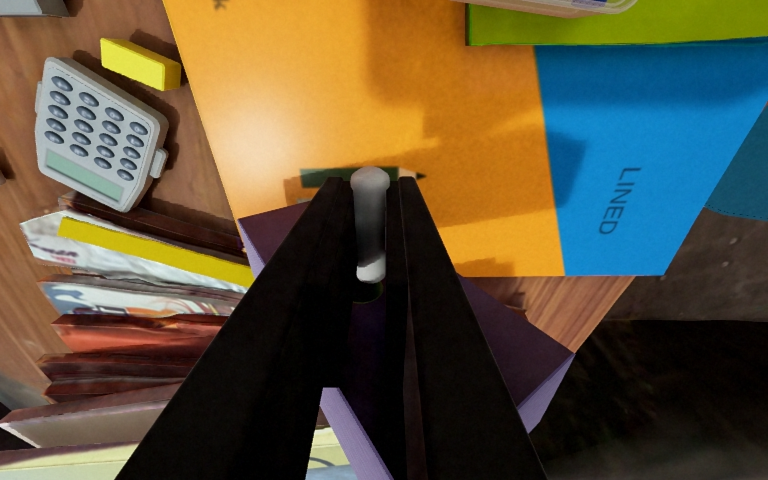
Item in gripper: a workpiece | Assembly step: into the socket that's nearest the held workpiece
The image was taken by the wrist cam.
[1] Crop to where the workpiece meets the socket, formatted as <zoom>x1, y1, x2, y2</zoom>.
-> <zoom>260, 150, 450, 340</zoom>
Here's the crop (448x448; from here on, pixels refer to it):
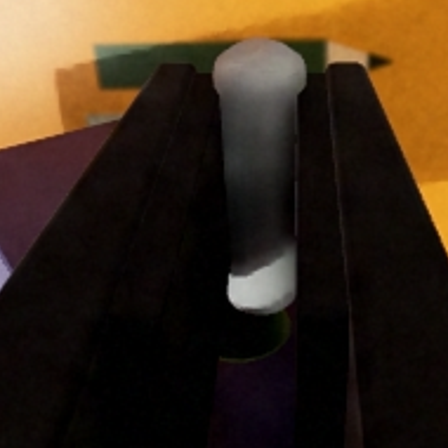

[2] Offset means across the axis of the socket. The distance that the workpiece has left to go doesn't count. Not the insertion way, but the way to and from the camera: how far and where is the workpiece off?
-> 1.4 mm too far from the camera

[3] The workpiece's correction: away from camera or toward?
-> Toward the camera.

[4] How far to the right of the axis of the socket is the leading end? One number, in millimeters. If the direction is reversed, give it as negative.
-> 2.7

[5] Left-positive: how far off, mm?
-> -2.7 mm

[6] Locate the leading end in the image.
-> (262, 300)

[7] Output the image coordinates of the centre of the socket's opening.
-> (240, 326)

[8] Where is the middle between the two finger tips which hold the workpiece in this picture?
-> (263, 165)

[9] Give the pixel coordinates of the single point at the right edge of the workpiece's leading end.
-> (296, 299)

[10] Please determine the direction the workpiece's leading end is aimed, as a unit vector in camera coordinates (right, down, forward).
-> [-0.02, 0.84, 0.55]

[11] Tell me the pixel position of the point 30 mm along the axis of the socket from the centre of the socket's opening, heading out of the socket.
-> (230, 97)

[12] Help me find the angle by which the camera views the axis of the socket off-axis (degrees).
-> 49

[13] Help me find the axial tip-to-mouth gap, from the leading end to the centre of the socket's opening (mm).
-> 2.8

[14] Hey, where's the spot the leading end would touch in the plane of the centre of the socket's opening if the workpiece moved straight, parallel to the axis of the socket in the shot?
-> (262, 317)
